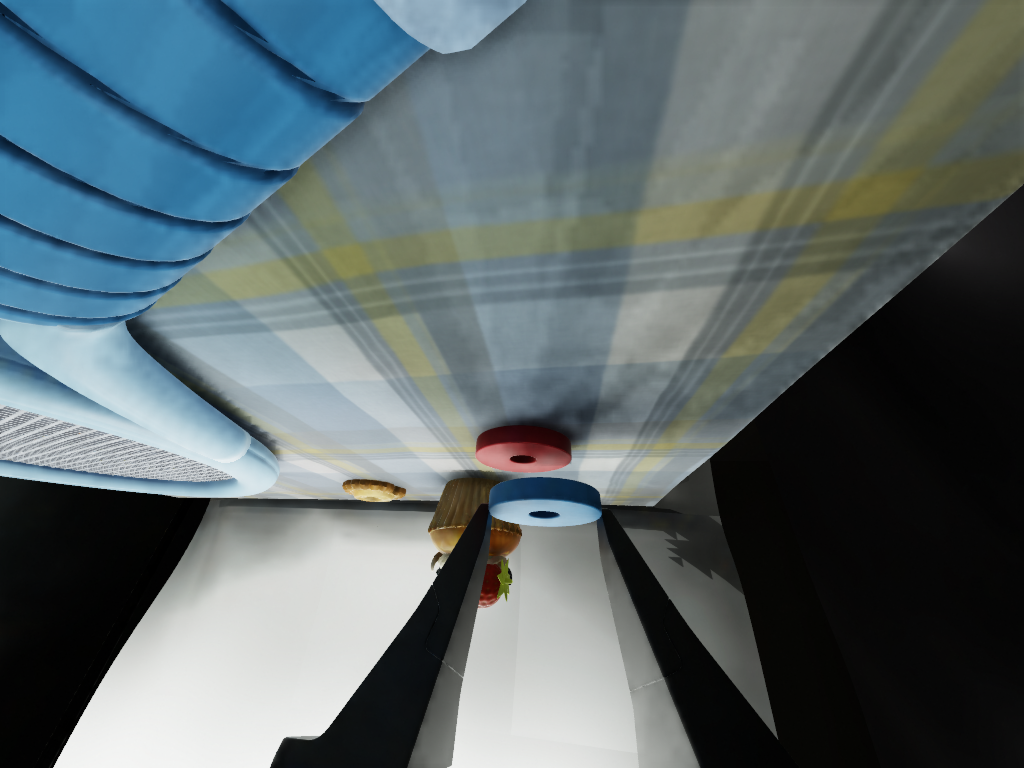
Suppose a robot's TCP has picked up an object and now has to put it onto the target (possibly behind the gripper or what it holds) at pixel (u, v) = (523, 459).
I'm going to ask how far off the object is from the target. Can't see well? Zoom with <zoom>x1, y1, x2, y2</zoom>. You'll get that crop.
<zoom>440, 340, 680, 580</zoom>
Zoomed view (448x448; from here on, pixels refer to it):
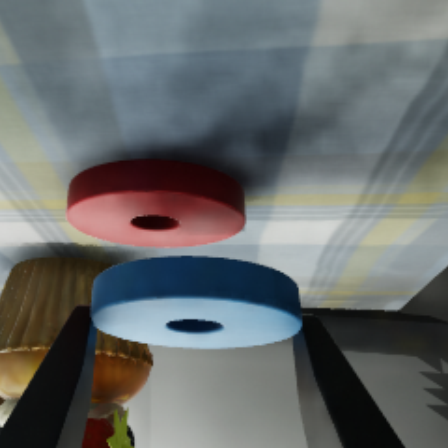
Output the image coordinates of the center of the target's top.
[154, 223]
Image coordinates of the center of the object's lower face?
[194, 288]
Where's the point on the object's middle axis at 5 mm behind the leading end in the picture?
[194, 312]
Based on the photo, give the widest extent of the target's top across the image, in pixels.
182 px
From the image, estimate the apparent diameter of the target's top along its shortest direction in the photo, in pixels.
56 px
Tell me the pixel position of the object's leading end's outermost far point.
[191, 314]
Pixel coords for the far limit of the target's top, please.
[156, 248]
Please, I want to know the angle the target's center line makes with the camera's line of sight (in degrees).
73°
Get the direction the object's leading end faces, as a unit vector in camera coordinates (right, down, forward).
[0.05, -0.82, 0.57]
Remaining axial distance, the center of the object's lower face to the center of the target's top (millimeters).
16.7 mm
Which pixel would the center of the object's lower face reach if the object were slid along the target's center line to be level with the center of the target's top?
[193, 213]
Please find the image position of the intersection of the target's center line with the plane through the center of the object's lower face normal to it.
[152, 294]
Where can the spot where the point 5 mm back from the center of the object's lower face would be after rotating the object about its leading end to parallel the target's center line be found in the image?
[194, 313]
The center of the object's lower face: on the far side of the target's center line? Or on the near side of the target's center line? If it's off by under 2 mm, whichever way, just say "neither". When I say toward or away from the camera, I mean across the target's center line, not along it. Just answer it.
Near side
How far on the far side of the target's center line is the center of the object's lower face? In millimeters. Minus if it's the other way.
-8.4
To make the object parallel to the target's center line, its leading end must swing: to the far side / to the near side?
Near side
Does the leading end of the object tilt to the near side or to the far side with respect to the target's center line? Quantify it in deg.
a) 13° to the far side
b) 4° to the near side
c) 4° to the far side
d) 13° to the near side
c
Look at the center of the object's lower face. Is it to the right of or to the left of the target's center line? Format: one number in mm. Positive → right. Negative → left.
9.2
